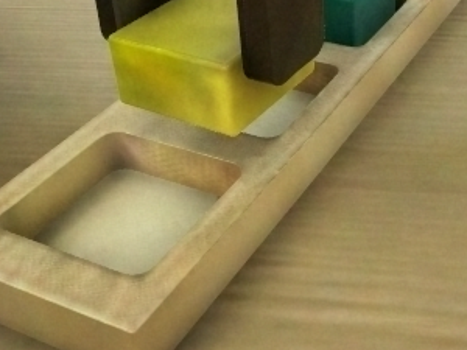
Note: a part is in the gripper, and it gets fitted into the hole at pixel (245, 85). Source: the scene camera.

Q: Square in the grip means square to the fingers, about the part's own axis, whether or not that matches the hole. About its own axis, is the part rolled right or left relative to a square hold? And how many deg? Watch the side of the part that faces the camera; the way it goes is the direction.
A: Left, 0.5°

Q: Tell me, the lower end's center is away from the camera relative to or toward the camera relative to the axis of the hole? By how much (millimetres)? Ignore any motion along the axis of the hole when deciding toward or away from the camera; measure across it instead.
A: Toward, 27.2 mm

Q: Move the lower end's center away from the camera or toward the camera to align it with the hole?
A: Away

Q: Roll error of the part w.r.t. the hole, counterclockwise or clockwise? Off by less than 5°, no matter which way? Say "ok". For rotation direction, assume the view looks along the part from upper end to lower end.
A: ok

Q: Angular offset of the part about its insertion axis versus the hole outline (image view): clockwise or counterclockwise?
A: clockwise
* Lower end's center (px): [220, 87]
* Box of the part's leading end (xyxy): [118, 44, 316, 140]
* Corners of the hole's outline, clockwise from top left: [139, 104], [222, 40], [344, 66], [274, 140]
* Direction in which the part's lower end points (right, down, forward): [0.04, 0.87, 0.49]
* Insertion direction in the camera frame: [0.02, 0.86, 0.50]
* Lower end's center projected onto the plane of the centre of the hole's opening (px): [226, 145]
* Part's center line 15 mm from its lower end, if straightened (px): [213, 27]
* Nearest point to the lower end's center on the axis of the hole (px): [240, 31]
